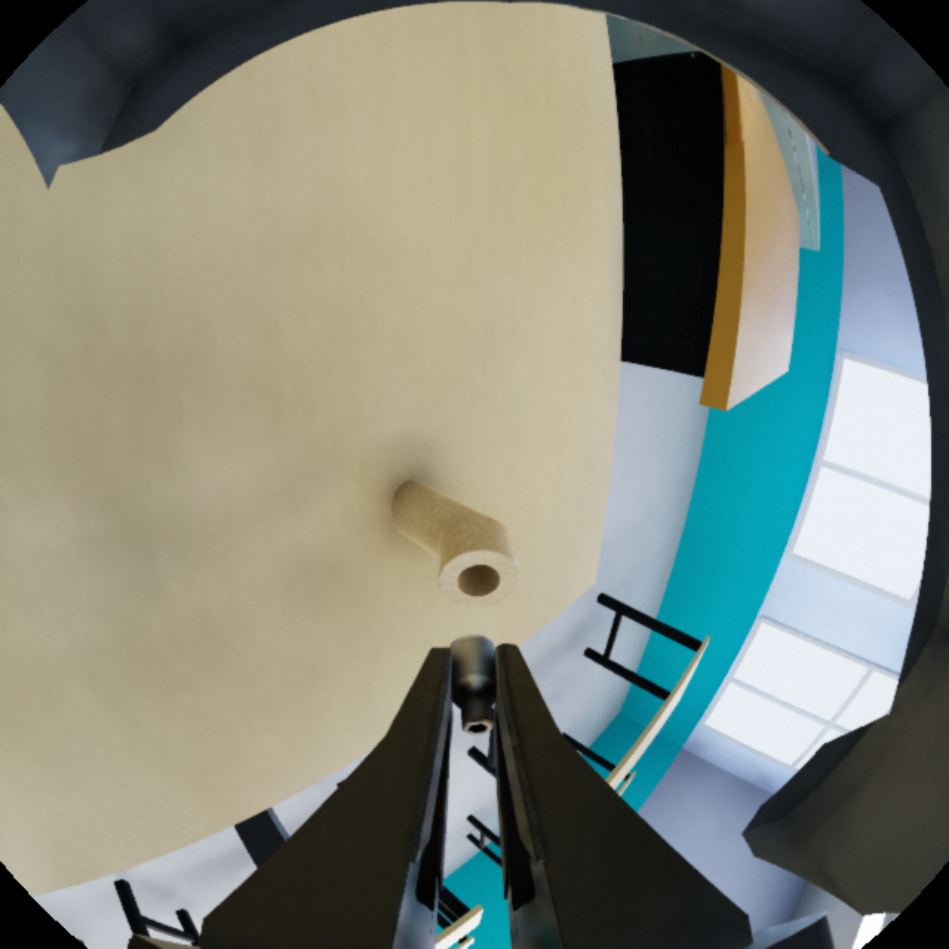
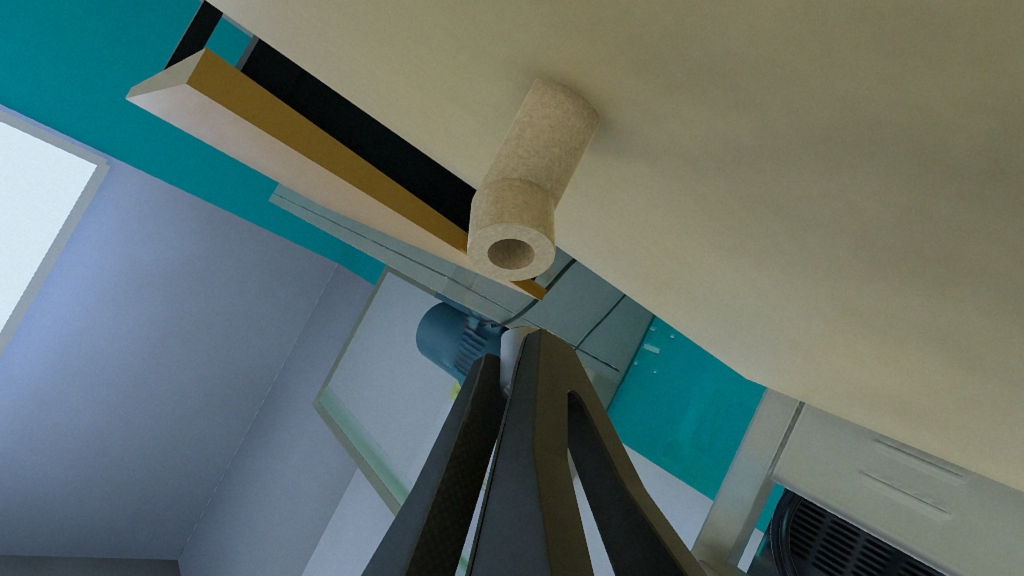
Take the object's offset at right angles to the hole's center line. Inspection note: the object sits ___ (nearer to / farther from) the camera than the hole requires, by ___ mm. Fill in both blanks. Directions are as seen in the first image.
Nearer to, 2.0 mm

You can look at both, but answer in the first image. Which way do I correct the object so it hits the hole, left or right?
right

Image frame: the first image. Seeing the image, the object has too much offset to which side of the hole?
The left
